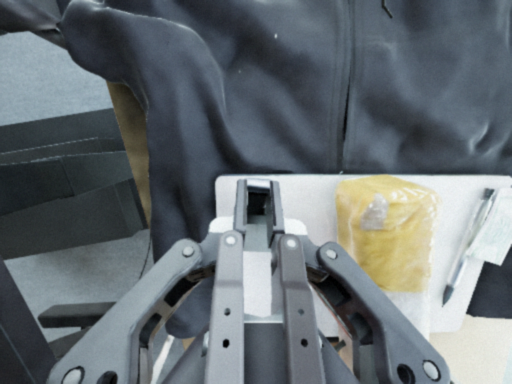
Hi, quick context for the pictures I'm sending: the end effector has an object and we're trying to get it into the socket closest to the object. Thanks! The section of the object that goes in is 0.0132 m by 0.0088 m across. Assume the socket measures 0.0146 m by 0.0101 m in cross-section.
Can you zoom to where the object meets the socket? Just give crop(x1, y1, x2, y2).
crop(210, 150, 310, 250)
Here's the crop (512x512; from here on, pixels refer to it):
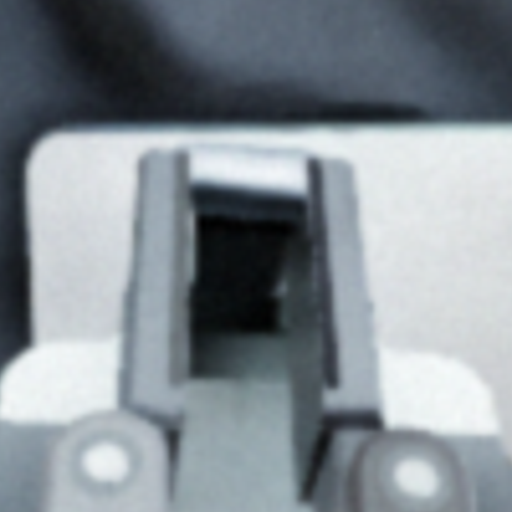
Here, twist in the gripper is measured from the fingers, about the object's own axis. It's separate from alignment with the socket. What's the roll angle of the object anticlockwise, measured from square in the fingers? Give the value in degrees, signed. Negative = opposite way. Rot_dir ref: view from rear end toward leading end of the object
-2
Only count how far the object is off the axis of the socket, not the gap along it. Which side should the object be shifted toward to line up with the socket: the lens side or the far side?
the lens side
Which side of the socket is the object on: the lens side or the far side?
the far side
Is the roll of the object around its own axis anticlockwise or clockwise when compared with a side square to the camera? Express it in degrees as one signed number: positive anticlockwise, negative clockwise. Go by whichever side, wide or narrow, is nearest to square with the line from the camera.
3
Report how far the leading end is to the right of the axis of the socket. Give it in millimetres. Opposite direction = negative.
0.5
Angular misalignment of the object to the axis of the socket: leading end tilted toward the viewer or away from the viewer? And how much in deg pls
22° away
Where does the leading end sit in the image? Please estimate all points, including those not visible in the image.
(238, 270)
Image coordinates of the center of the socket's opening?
(231, 307)
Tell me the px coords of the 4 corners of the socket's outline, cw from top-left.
(180, 282), (281, 287), (285, 334), (178, 329)
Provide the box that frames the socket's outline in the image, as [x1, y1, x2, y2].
[178, 282, 285, 334]
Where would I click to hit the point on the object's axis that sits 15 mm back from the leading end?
(245, 211)
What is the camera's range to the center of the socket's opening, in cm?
14.4 cm
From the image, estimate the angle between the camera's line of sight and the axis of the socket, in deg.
50
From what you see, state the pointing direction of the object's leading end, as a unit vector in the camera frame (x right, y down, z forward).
[-0.05, 0.55, 0.83]
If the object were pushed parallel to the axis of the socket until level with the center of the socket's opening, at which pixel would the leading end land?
(236, 287)
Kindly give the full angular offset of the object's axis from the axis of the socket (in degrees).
22
